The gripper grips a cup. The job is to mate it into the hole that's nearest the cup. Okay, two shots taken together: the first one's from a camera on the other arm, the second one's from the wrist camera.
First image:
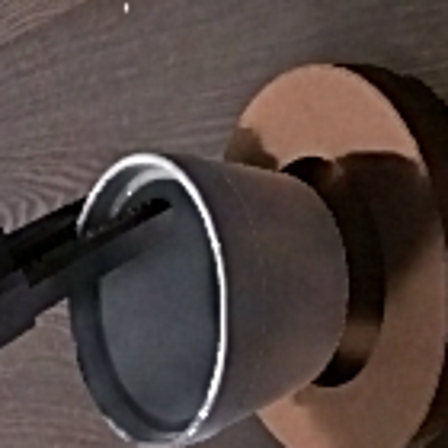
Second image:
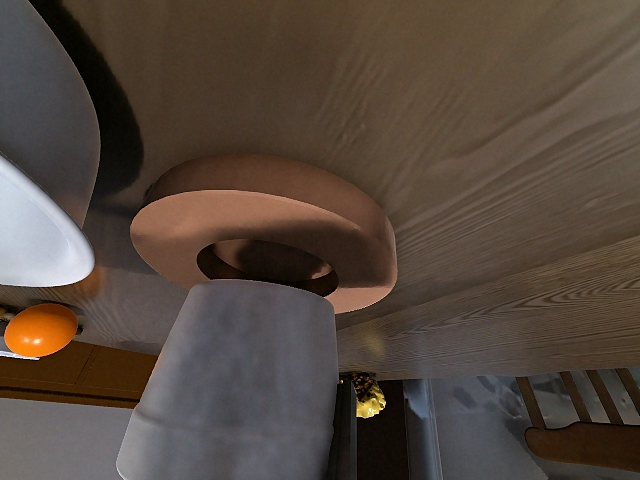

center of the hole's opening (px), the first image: (314, 273)
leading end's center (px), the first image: (279, 283)
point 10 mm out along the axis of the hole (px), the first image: (293, 277)
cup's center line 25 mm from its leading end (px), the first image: (230, 290)
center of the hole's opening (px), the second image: (269, 277)
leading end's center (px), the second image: (265, 297)
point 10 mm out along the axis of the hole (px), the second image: (265, 294)
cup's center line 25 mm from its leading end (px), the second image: (256, 349)
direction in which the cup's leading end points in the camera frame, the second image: [0.10, -0.91, 0.41]
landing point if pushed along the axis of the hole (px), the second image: (270, 274)
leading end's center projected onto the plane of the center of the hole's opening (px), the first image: (307, 276)

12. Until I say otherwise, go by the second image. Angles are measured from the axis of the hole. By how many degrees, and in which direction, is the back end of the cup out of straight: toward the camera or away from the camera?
8°, away from the camera

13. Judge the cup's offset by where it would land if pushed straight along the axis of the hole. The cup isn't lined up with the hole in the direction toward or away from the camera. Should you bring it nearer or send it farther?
Farther

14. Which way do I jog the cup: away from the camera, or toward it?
away

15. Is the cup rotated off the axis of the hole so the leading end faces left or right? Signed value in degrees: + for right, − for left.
-1

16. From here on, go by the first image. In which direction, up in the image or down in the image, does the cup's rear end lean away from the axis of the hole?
up

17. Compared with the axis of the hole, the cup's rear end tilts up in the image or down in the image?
up
